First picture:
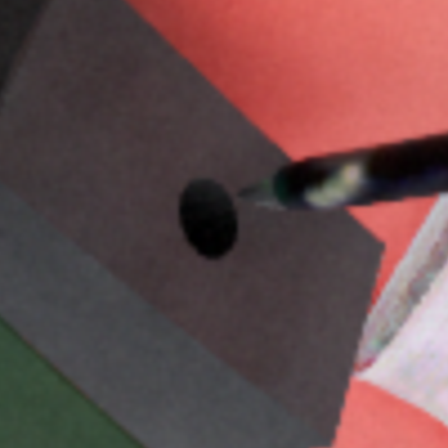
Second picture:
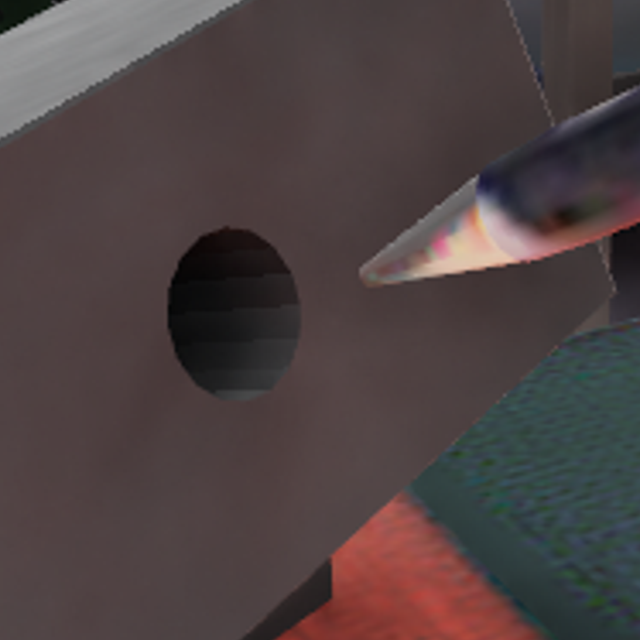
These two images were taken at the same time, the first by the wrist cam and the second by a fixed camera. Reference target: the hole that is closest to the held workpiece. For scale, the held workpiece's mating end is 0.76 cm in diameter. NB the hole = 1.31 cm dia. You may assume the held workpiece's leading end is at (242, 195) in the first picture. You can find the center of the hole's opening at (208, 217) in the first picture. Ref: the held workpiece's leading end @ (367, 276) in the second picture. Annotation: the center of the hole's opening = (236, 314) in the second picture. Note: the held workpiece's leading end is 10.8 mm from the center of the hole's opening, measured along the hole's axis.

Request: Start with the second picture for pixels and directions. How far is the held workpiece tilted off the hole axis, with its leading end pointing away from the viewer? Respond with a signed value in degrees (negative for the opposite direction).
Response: -3
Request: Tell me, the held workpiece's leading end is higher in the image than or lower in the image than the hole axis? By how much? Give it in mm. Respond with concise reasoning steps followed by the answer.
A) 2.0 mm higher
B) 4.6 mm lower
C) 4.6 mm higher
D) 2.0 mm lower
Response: Leading end at (367, 276), hole at (236, 314)
Gap along the axis ≈ 10.8 mm
Pushed straight in, it lands at (266, 284)
Its miss has a component of 27.4 px toward the top of the picture
Scale that way ≈ 13.38 px/mm
Offset = 27.4 / 13.38 = 2.0 mm
=> A
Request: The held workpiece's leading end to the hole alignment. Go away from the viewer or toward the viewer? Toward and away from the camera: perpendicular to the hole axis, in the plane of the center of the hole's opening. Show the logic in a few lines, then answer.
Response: The second picture: leading end at (367, 276), hole at (236, 314)
The first picture: leading end at (242, 195), hole at (208, 217)
Let g be the gap along the axis, d the offset away from the second picture's camera, and s the offset downward in the second picture
s ≈ -2.1 mm
In the second picture it looks 9.5 mm out along the axis: 0.66 g + 0.75 d + 0.01 s = 9.5
In the first picture it looks 5.7 mm out along the axis: 0.73 g - 0.25 d + 0.64 s = 5.7
Solving: g = 10.8 mm, d = 3.2 mm
=> toward
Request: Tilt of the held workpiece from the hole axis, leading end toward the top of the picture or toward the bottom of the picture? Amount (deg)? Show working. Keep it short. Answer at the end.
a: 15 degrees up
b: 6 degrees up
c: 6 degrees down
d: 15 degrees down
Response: Leading end at (367, 276)
20 mm back along its center line: (579, 181)
If it were straight, that would be at (584, 258)
The difference has a component of 77.8 px toward the top of the picture
At about 15.28 px/mm, that's 77.8 / 15.28 = 5.1 mm
Its back end leans asin(5.1 / 20) = 15° that way, so its leading end points toward the bottom of the picture
=> d
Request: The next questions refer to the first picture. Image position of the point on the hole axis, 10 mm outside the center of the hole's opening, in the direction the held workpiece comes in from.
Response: (255, 207)
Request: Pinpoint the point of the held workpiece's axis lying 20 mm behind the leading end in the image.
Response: (318, 183)
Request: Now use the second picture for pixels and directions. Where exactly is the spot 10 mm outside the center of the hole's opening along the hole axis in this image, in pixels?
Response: (330, 308)
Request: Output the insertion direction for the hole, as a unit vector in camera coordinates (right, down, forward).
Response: [-0.77, 0.03, 0.64]
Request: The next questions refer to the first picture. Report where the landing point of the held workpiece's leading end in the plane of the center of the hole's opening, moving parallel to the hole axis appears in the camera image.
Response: (192, 206)
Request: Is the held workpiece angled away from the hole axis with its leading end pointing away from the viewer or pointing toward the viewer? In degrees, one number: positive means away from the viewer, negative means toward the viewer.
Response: 15
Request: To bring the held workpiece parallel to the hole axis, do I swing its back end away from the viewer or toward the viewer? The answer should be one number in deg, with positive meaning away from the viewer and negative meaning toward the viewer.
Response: 15
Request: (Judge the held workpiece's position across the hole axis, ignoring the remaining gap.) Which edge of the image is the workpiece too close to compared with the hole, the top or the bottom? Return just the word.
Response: top
